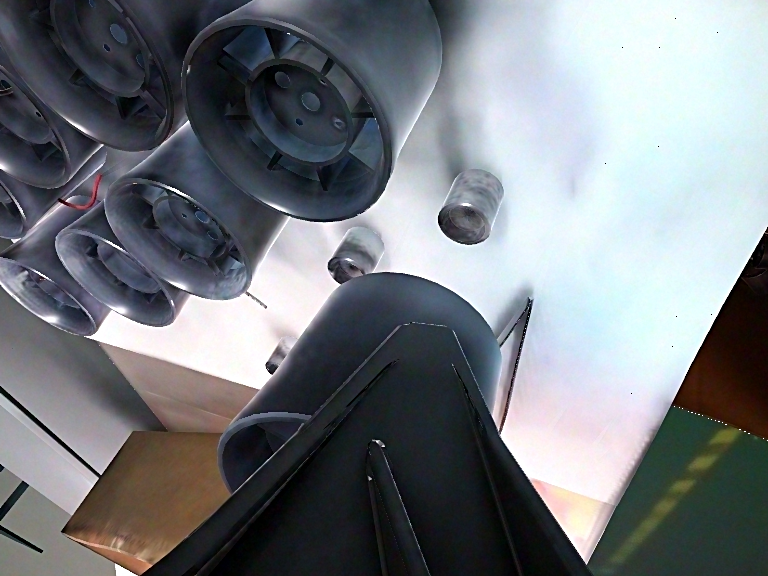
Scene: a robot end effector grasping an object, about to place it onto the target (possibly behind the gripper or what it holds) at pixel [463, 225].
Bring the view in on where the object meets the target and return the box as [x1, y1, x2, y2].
[250, 160, 560, 470]
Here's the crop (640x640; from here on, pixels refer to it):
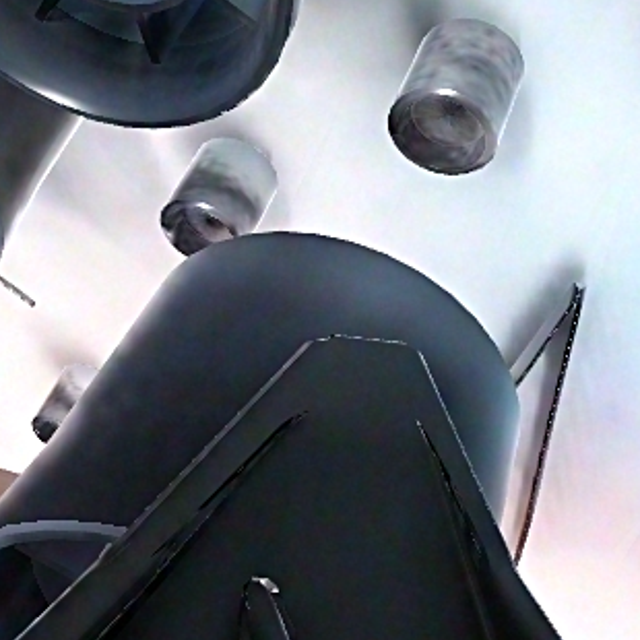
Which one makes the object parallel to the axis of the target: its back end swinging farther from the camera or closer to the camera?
farther
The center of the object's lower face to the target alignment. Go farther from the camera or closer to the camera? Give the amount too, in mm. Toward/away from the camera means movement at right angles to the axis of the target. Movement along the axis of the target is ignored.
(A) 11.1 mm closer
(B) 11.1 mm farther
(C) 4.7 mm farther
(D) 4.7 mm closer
D
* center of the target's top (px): (440,135)
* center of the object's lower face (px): (324,391)
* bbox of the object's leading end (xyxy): [146, 230, 521, 527]
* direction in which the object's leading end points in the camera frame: [0.32, -0.58, 0.75]
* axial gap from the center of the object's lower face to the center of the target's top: 49.4 mm
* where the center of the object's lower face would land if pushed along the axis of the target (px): (425,152)
